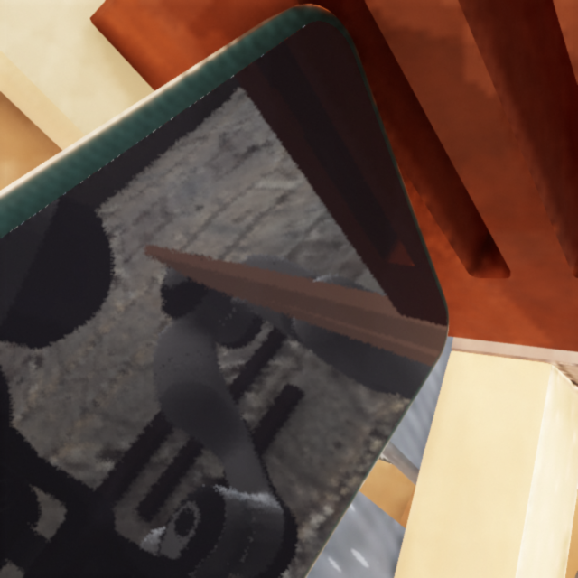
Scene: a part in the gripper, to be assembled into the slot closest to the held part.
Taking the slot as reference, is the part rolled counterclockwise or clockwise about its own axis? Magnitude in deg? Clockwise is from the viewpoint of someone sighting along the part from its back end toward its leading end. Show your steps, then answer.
Across its leading end, its midline runs from (330,24) to (437,311)
Matched to the slot, that would run from (321,28) to (444,312)
So it's rolled about 3° clockwise
Final answer: Clockwise, 3°
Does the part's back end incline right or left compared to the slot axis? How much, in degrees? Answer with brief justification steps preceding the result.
Leading end at (393,194)
50 mm back along its center line: (242,369)
If it were straight, that would be at (287,409)
The difference has a component of 55.4 px left
At about 5.96 px/mm, that's 55.4 / 5.96 = 9.3 mm
Its back end leans asin(9.3 / 50) = 11° that way, so its leading end points right
Final answer: Left, 11°
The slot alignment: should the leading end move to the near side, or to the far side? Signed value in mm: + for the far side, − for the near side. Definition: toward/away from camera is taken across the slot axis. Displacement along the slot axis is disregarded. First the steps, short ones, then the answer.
Leading end at (393,194), slot at (423,161)
Gap along the axis ≈ 7.2 mm
Pushed straight in, it lands at (405,169)
Its miss has a component of 15.0 px to the far side
Scale that way ≈ 3.27 px/mm
Offset = 15.0 / 3.27 = 4.6 mm
Final answer: -4.6
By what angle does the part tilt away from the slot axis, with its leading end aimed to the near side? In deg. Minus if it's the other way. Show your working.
If it were straight, the part would be seen about 53° from end-on
It's seen about 46° from end-on
Its back end leans 53 - 46 = 7° to the near side, so its leading end points to the far side
Final answer: -7
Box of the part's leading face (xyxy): [311, 16, 454, 314]
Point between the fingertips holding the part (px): (65,532)
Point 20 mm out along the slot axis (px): (388,236)
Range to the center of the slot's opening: 10.4 cm
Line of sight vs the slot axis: 48°
